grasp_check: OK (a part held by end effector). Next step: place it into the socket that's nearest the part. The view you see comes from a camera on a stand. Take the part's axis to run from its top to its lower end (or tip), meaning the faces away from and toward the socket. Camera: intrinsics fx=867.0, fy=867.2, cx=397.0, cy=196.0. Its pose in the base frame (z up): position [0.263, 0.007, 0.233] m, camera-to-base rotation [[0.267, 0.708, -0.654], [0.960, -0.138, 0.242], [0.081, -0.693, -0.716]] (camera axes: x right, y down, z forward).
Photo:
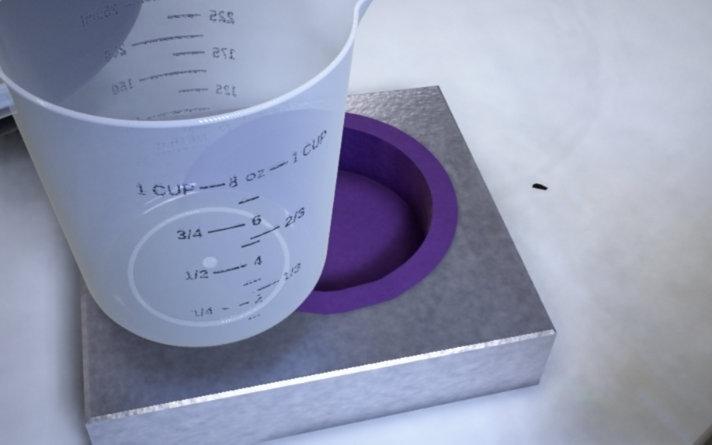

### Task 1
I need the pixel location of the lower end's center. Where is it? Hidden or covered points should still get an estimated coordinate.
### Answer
(210, 264)
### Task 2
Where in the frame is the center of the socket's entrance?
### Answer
(319, 200)
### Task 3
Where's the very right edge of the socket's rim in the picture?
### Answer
(432, 195)
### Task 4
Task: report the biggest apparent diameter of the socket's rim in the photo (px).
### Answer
228 px
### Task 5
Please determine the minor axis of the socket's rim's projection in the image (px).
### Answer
166 px
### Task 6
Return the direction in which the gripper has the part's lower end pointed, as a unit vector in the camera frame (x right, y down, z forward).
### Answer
[-0.06, 0.73, 0.69]
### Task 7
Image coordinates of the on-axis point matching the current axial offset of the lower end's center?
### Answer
(319, 191)
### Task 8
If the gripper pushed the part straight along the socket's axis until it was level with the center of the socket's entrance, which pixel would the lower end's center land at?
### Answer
(211, 273)
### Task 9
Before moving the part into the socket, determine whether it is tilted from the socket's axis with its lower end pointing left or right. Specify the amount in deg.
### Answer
right, 0.9 degrees
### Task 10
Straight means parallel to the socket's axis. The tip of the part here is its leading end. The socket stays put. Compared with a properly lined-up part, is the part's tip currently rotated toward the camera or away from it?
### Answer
The tip is rotated 2.7° toward the camera.
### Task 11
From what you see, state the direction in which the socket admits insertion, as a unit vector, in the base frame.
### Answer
[0.00, 0.00, -1.00]
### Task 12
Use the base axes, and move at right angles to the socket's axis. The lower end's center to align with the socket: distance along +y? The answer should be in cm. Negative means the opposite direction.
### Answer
+3.77
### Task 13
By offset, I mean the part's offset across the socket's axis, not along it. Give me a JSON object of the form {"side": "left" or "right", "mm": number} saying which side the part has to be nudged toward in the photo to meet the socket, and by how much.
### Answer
{"side": "right", "mm": 34.1}
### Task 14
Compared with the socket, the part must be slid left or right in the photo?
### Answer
Right
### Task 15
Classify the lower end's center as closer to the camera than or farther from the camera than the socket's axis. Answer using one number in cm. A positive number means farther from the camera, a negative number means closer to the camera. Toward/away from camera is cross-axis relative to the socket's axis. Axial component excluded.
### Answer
-2.83
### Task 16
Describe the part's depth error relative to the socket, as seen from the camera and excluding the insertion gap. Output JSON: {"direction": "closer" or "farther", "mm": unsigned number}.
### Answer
{"direction": "closer", "mm": 28.3}
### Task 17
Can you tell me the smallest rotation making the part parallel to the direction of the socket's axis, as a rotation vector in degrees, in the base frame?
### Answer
[-1, 3, 0]
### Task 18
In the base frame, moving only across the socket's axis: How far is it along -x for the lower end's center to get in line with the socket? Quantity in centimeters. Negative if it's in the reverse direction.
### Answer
+2.34
